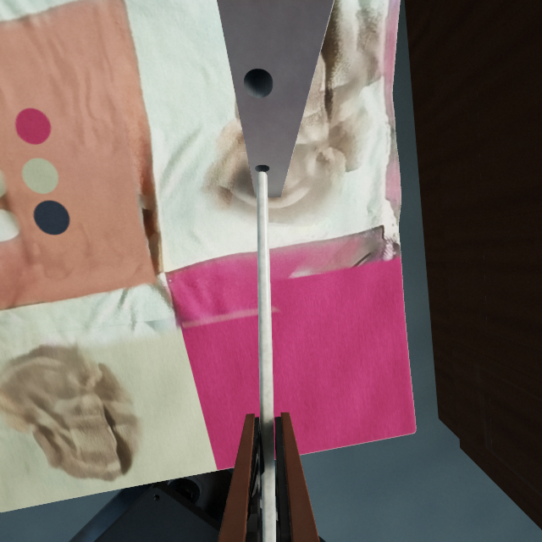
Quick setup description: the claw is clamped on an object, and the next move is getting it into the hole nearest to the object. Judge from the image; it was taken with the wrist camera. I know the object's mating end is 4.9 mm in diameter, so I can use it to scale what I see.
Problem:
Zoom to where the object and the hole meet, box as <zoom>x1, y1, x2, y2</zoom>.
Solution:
<zoom>120, 10, 360, 250</zoom>
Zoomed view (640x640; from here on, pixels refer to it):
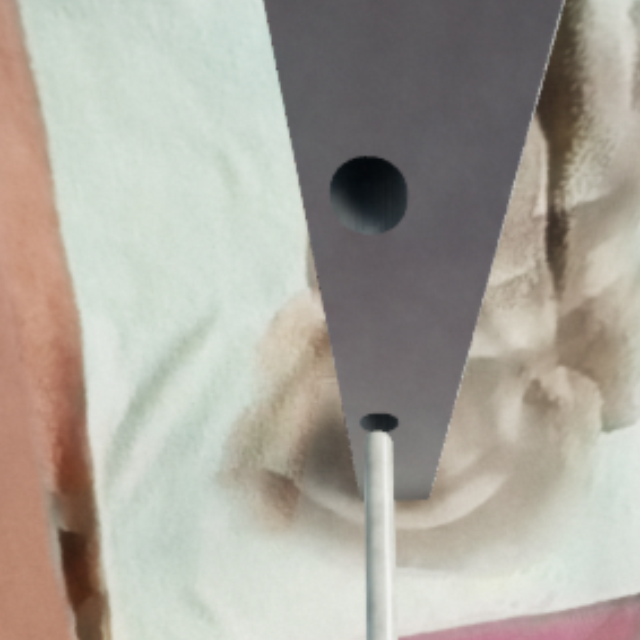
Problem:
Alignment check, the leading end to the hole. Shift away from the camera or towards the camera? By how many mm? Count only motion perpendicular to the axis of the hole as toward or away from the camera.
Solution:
Towards, 9.2 mm
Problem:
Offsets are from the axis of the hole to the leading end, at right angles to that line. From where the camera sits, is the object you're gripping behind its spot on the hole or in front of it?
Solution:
Behind
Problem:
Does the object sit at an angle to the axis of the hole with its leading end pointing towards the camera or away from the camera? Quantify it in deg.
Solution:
Away, 1.4 degrees
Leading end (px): [377, 436]
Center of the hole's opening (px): [369, 198]
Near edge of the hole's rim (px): [367, 155]
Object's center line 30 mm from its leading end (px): [381, 624]
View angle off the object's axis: 64.6 degrees
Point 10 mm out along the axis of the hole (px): [371, 280]
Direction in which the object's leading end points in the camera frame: [-0.02, -1.00, -0.08]
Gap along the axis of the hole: 26.2 mm
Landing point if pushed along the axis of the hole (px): [371, 258]
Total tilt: 1.6 degrees
